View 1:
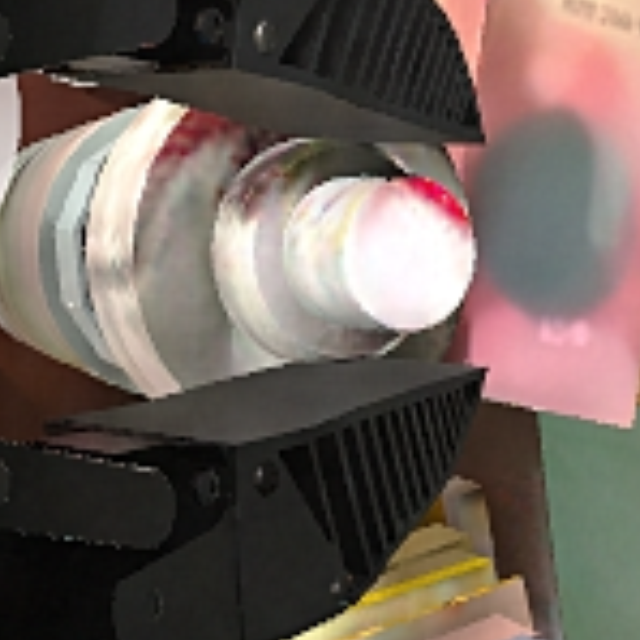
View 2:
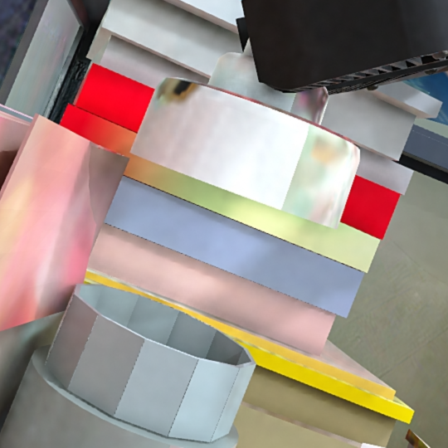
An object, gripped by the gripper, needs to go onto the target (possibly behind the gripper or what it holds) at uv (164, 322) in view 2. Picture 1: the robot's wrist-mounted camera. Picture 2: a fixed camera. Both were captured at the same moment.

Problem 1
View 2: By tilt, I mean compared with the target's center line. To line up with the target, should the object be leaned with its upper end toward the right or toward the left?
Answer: Its upper end should be leaned toward the right.
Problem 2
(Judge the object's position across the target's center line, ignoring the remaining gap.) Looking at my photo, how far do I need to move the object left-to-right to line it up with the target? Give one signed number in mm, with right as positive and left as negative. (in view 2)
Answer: -3.6 mm
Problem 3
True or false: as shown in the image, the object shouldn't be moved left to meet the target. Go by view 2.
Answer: False
